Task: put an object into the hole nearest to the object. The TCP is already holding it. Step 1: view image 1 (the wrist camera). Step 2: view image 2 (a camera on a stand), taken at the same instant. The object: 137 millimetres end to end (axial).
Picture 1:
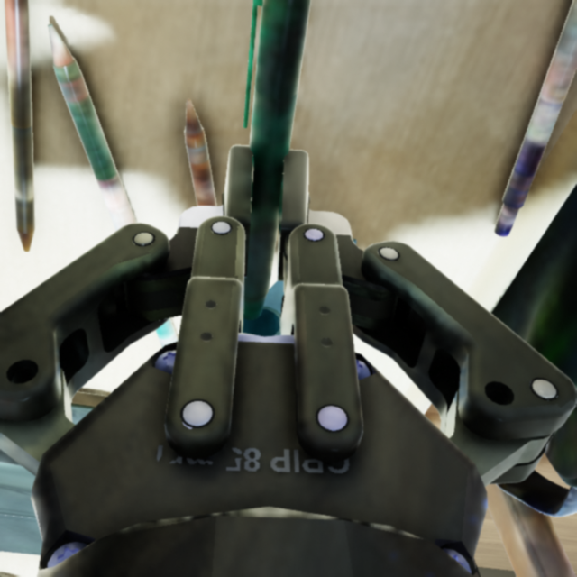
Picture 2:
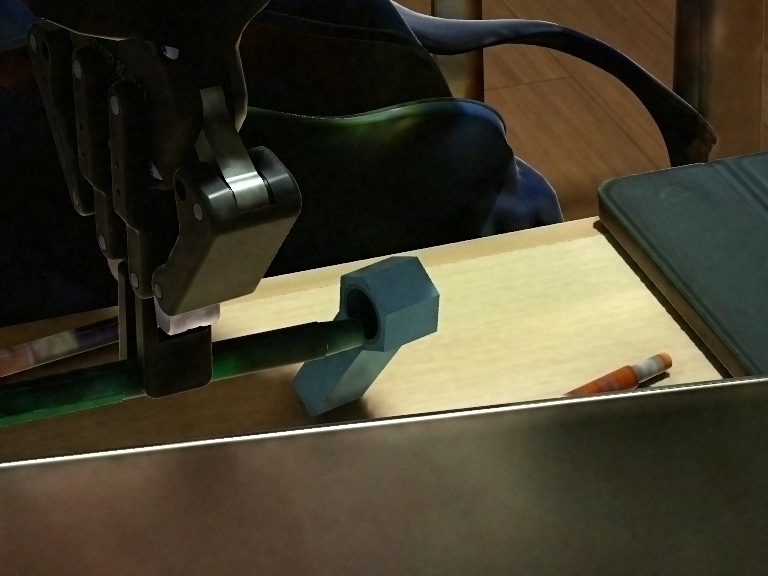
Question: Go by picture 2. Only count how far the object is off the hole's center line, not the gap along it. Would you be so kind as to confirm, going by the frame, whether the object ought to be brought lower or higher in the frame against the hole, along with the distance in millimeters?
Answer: Higher, 4.7 mm
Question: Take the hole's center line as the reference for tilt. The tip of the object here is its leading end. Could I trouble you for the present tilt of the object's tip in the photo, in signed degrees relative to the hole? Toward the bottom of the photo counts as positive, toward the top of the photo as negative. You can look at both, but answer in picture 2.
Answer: +9°
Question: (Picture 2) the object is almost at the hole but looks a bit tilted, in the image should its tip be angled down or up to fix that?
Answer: its tip should be angled up.
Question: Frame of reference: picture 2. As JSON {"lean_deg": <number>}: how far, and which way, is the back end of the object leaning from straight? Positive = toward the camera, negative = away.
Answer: {"lean_deg": -4}
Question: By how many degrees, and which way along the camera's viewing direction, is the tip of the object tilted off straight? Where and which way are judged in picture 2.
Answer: 4° toward the camera
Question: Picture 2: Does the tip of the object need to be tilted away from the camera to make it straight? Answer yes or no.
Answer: yes
